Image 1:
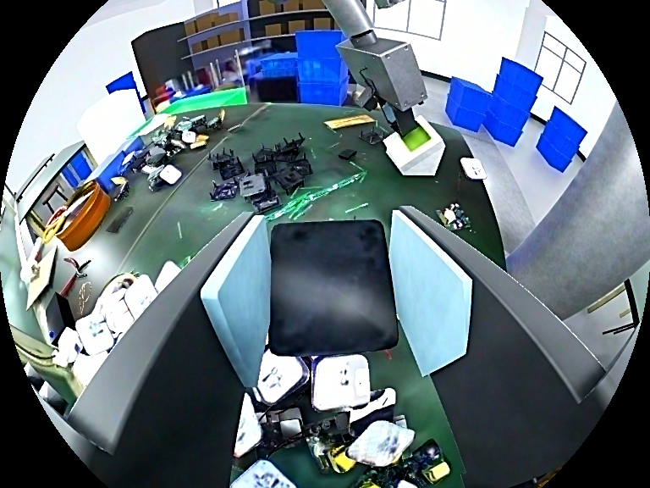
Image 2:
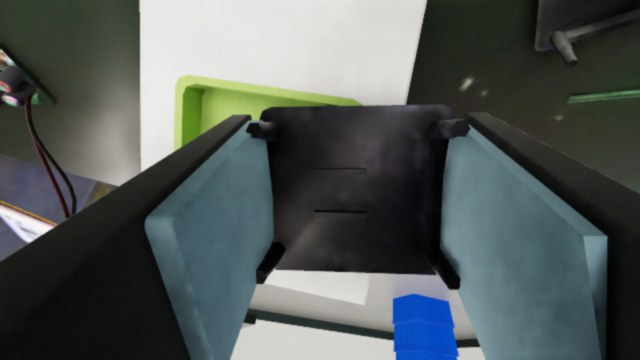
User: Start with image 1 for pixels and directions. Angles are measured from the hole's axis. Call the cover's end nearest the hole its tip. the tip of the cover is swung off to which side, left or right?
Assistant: right
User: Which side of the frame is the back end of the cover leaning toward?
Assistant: Left
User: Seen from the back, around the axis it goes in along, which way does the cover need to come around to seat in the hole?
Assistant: Clockwise
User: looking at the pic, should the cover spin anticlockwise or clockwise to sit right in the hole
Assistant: clockwise
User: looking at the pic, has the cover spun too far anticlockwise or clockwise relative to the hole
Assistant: anticlockwise
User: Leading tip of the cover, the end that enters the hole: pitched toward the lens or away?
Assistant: Toward the lens
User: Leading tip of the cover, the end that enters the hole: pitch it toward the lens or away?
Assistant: Away
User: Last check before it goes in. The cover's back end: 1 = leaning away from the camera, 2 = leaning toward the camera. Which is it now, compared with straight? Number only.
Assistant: 1
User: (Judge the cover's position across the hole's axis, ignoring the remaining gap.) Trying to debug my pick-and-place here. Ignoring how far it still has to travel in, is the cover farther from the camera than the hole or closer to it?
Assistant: Farther
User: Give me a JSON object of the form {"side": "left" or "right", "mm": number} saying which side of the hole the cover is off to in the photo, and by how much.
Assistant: {"side": "left", "mm": 4.5}
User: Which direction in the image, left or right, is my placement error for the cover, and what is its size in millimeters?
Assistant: Left, 4.5 mm
